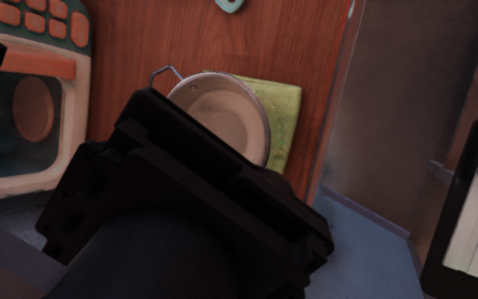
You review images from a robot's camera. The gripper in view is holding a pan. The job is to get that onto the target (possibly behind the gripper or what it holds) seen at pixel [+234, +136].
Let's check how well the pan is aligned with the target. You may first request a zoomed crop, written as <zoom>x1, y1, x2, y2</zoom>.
<zoom>130, 0, 370, 240</zoom>
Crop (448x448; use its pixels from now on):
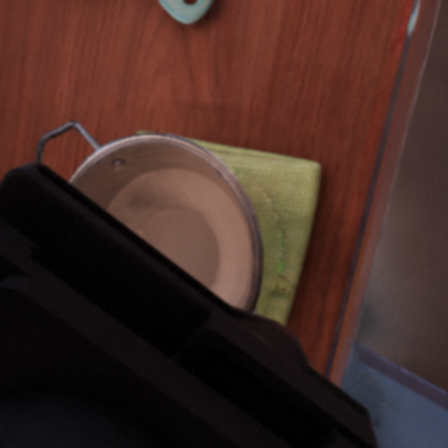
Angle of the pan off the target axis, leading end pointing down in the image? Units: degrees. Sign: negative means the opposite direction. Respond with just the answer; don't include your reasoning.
0
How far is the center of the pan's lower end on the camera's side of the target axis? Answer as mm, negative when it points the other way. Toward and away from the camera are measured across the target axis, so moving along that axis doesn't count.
+6.8
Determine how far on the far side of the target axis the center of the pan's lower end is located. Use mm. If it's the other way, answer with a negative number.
-6.8
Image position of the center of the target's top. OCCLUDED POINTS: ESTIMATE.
(194, 254)
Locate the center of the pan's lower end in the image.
(178, 254)
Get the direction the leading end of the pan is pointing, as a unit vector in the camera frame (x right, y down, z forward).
[0.42, -0.09, 0.90]
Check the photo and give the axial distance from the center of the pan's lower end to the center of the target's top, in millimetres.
30.0 mm
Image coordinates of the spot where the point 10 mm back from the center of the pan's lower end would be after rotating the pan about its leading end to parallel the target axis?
(167, 255)
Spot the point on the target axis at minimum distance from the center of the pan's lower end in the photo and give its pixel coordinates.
(165, 256)
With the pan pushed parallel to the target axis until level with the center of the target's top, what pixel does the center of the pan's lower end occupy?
(206, 252)
